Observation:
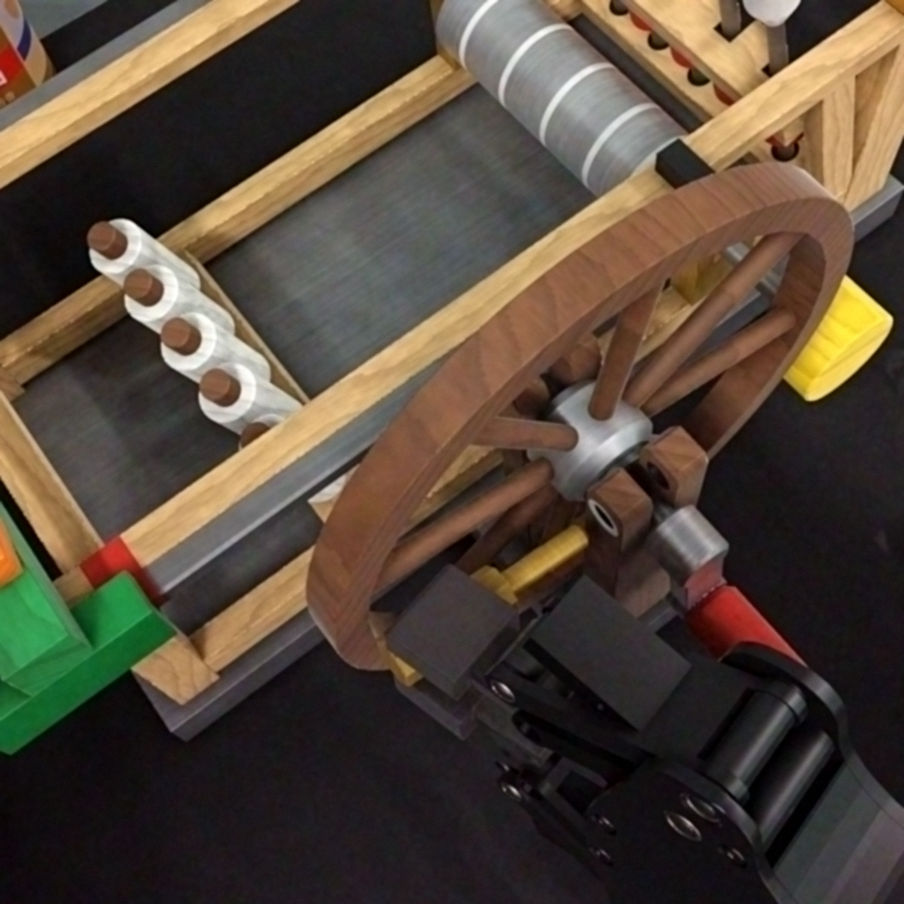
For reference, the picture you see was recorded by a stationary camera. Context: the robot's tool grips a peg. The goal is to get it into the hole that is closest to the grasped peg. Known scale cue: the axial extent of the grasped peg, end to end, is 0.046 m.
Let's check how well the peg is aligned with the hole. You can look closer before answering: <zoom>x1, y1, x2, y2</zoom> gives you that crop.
<zoom>490, 440, 700, 650</zoom>
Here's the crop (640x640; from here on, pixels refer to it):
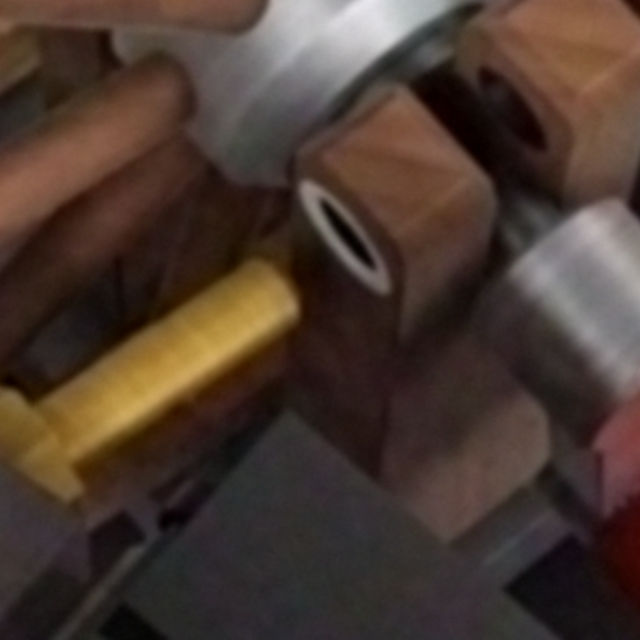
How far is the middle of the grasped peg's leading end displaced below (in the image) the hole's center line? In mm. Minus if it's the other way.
0.0
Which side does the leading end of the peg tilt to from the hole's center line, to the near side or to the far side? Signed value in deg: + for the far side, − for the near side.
9
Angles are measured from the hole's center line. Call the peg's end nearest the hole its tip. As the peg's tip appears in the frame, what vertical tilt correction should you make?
Tip tilted up
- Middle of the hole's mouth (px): (346, 236)
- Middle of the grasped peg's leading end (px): (284, 284)
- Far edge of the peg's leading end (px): (274, 292)
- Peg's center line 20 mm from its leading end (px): (38, 450)
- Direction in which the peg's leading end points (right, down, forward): [0.81, -0.51, 0.30]
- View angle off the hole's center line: 78°
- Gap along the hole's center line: 5.1 mm
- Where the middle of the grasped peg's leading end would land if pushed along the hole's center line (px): (346, 236)
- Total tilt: 10°
